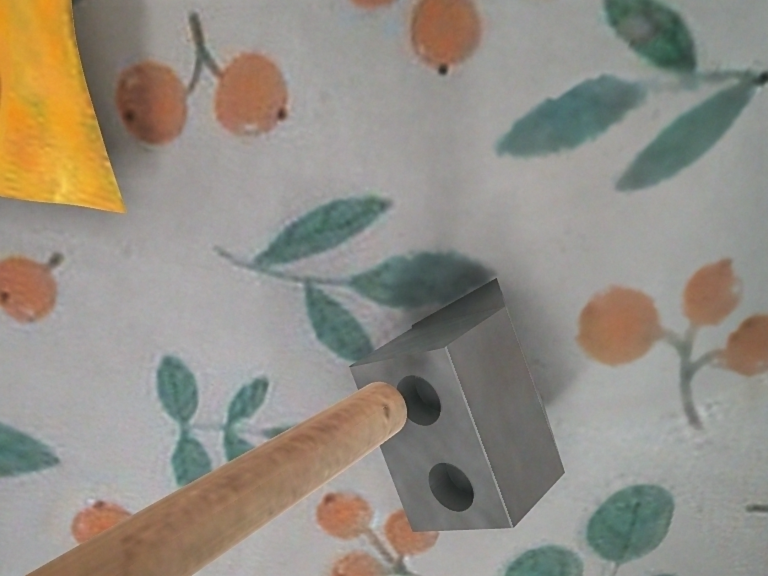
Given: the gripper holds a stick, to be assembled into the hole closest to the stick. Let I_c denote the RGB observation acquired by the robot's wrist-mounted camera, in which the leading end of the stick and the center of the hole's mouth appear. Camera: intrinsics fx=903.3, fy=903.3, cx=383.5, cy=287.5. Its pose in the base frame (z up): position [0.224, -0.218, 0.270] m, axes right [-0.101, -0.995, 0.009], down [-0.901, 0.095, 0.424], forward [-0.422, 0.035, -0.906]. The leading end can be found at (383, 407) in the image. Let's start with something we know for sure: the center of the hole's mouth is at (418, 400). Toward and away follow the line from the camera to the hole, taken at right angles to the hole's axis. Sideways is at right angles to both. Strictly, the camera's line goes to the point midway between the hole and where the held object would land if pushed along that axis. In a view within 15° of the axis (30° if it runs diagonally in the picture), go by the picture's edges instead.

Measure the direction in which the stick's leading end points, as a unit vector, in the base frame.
[-0.26, -0.43, -0.86]

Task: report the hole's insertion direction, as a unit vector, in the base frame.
[-0.11, -0.58, -0.81]

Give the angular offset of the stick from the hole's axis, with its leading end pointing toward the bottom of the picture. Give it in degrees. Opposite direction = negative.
1

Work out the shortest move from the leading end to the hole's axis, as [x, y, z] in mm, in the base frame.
[-5.9, 0.9, 0.1]

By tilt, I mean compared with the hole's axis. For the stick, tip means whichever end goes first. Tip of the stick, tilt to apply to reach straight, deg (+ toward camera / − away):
13°

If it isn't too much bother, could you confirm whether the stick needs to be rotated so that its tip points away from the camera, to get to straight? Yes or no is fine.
No

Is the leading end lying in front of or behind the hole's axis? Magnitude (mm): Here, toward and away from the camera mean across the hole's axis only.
in front, 4 mm

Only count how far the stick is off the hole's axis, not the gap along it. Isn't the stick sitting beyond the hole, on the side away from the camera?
No
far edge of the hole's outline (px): (402, 412)
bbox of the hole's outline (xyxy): [396, 375, 440, 425]
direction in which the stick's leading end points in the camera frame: [0.44, -0.17, 0.88]
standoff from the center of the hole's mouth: 18 mm
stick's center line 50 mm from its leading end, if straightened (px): (258, 495)
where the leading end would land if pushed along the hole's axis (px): (419, 382)
